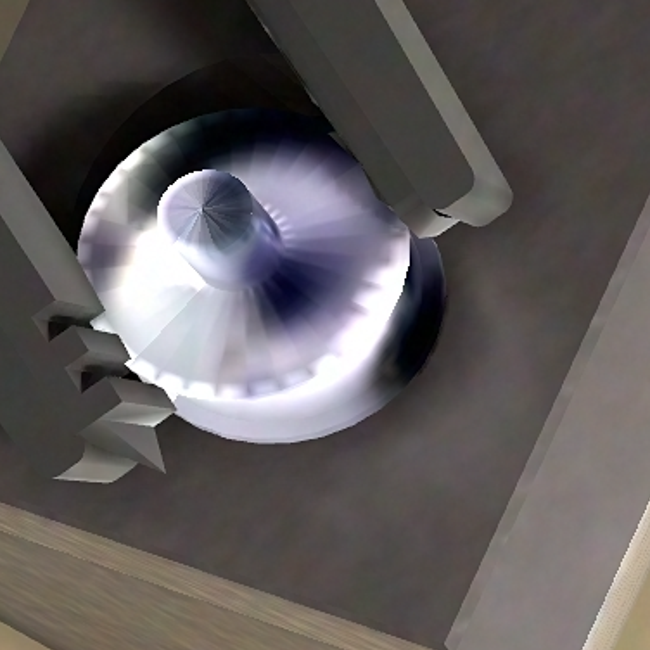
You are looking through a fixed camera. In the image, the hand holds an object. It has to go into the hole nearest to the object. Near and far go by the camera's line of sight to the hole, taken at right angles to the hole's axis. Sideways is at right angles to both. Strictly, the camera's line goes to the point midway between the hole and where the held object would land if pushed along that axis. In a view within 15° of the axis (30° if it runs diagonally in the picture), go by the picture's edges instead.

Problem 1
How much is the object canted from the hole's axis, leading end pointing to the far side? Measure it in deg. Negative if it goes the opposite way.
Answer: +9
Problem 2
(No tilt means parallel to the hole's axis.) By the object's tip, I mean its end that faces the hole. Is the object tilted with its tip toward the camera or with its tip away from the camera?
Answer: It's tilted 9° with its tip away from the camera.
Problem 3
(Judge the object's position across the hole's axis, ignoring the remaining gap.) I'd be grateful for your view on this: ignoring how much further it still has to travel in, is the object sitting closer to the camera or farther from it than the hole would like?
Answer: closer
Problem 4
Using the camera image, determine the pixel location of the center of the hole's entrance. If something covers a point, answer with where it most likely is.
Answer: (233, 215)
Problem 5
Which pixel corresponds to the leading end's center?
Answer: (282, 300)
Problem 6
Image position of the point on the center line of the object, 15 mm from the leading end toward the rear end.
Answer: (192, 211)
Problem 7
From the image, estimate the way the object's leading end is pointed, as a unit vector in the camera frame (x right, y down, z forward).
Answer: [0.40, 0.33, 0.85]
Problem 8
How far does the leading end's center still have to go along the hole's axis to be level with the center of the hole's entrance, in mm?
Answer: 2.5 mm
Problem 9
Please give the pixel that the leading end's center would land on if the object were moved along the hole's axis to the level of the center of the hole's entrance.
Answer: (302, 315)
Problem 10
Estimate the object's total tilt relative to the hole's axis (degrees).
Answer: 11 degrees
